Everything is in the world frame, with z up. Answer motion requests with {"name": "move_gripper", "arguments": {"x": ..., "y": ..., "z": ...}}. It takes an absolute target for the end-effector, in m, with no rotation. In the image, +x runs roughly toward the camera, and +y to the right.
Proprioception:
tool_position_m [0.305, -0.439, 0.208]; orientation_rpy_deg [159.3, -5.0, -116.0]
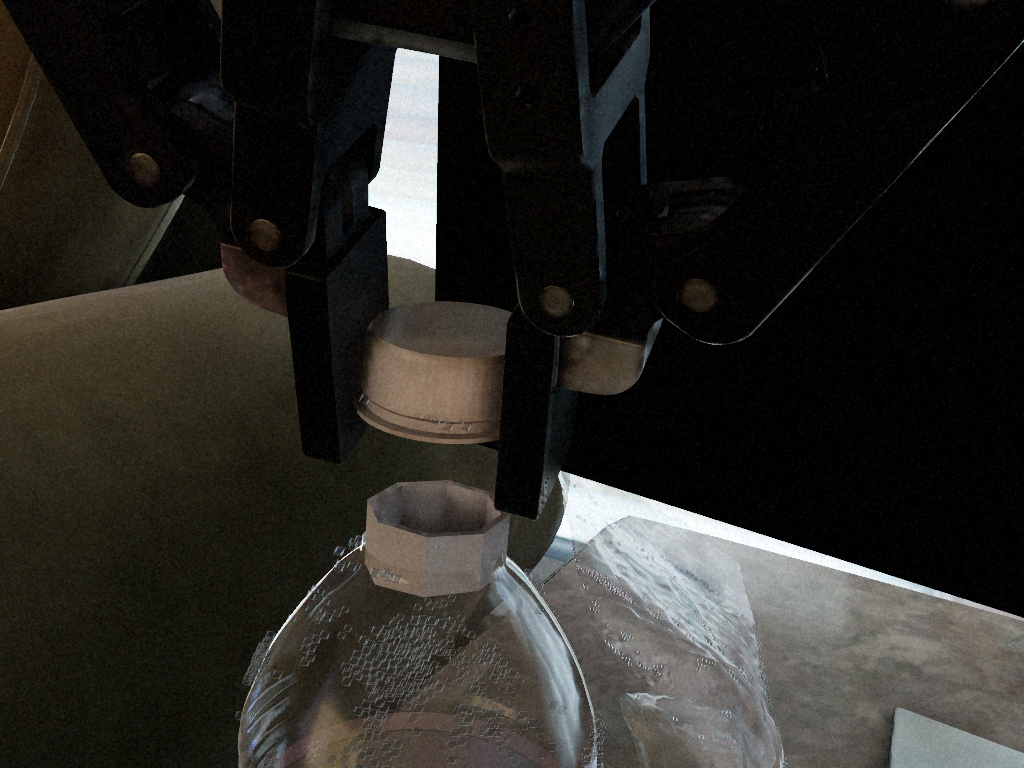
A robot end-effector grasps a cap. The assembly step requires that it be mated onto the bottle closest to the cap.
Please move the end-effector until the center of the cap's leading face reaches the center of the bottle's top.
{"name": "move_gripper", "arguments": {"x": 0.300, "y": -0.439, "z": 0.188}}
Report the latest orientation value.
[159.3, -5.0, -116.0]
